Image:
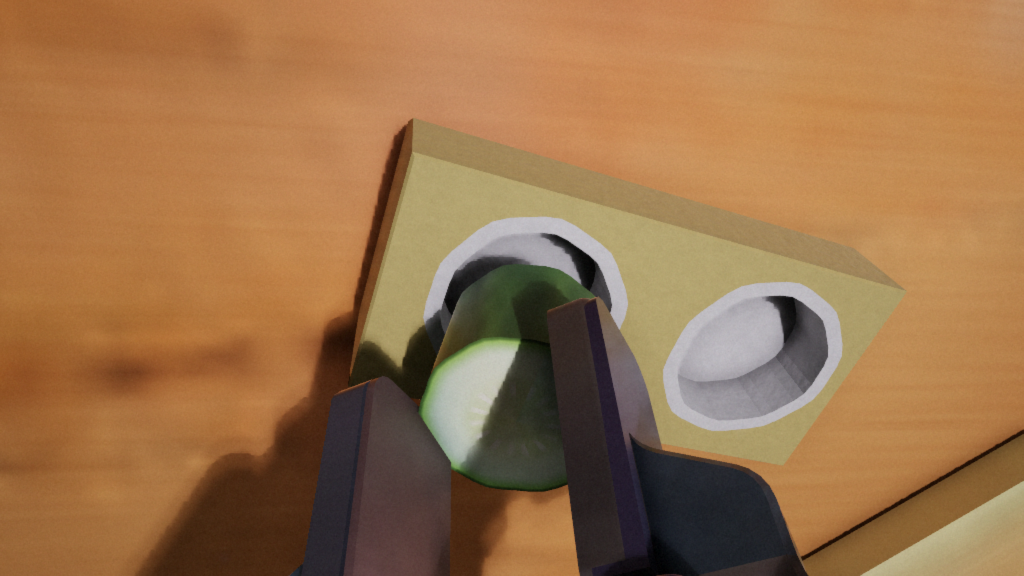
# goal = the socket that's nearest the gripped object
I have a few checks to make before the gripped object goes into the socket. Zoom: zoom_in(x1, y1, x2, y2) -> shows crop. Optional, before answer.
zoom_in(340, 200, 650, 510)
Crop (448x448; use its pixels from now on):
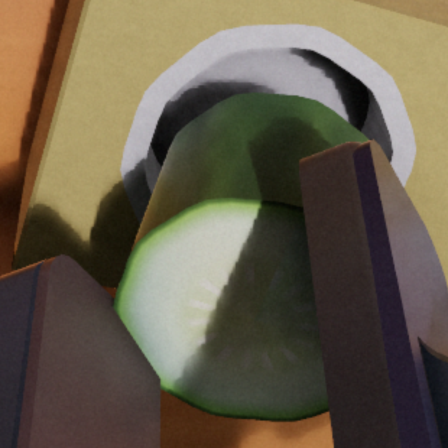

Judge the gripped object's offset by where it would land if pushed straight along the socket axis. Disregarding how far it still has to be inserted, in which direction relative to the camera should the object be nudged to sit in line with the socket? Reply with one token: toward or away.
toward

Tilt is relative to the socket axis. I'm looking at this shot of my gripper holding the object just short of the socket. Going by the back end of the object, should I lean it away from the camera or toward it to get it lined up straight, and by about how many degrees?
Away from the camera, 4°

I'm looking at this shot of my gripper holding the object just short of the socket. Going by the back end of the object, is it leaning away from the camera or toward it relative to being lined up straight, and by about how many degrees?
Toward the camera, 4°

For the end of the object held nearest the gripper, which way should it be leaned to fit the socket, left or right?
right

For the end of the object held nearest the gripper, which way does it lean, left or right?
left

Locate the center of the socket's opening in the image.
(269, 160)

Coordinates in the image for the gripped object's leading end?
(273, 201)

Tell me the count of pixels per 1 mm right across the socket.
7.7

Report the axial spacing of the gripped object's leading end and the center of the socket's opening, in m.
0.0056

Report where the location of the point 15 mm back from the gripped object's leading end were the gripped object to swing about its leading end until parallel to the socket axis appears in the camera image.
(292, 276)

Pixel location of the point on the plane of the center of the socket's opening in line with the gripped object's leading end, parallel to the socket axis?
(267, 176)

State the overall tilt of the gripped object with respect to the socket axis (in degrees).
14
